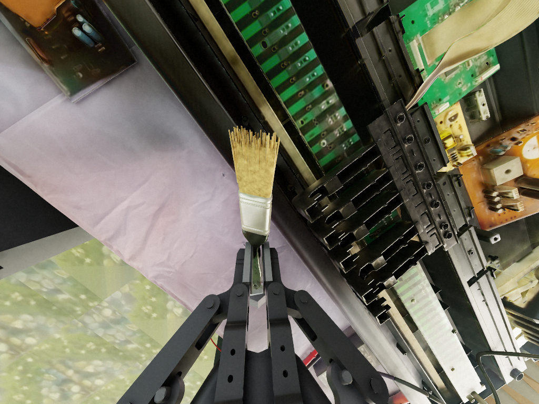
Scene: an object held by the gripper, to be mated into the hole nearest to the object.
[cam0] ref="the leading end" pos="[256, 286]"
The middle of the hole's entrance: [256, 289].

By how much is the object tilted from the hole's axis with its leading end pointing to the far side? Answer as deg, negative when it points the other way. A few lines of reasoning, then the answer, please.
Leading end at [256, 286]
50 mm back along its center line: [256, 265]
If it were straight, that would be at [255, 266]
The difference has a component of 0.6 px to the far side
At about 0.91 px/mm, that's 0.6 / 0.91 = 0.7 mm
Its tail end leans asin(0.7 / 50) = 1° that way, so its leading end points to the near side
Final answer: -1
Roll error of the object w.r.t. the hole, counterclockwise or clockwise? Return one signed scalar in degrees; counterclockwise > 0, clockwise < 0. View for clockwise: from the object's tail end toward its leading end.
-27
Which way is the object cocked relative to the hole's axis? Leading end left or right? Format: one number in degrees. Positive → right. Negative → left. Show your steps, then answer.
Leading end at [256, 286]
50 mm back along its center line: [256, 265]
If it were straight, that would be at [255, 266]
The difference has a component of 1.0 px right
At about 0.97 px/mm, that's 1.0 / 0.97 = 1.0 mm
Its tail end leans asin(1.0 / 50) = 1° that way, so its leading end points left
Final answer: -1
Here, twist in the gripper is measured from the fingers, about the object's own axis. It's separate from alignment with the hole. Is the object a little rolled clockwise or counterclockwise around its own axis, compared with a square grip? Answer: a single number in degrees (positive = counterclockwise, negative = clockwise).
-20
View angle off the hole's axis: 22°
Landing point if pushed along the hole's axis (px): [256, 287]
